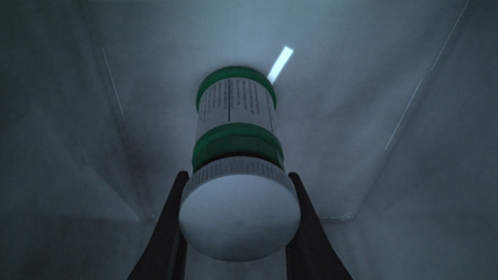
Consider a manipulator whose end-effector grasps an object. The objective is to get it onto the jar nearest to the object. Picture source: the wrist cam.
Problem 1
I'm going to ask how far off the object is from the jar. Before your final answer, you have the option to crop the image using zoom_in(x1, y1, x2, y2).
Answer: zoom_in(140, 80, 340, 280)
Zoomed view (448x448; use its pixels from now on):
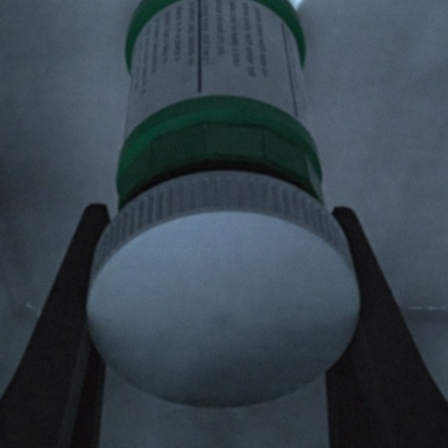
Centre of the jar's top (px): x=221, y=225

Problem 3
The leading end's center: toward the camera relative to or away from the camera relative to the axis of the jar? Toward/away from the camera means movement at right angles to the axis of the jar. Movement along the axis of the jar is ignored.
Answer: Away

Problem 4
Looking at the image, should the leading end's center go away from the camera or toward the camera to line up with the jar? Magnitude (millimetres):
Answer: 1.7 mm toward
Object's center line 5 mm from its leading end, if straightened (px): x=223, y=305

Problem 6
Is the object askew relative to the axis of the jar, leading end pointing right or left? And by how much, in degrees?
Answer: 0 degrees
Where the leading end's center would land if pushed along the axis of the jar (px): x=221, y=231
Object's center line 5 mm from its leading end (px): x=223, y=300
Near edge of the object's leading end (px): x=219, y=171
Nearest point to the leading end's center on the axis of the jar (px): x=222, y=271
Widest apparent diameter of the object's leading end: 258 px
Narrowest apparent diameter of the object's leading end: 194 px
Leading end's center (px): x=222, y=277
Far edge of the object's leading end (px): x=225, y=365
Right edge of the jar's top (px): x=325, y=221

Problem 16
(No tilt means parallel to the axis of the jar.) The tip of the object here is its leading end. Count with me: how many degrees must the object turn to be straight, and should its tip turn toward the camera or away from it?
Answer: 13 degrees, toward the camera.

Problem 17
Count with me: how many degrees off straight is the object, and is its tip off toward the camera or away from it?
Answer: 13 degrees, away from the camera.
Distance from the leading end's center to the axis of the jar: 1.7 mm
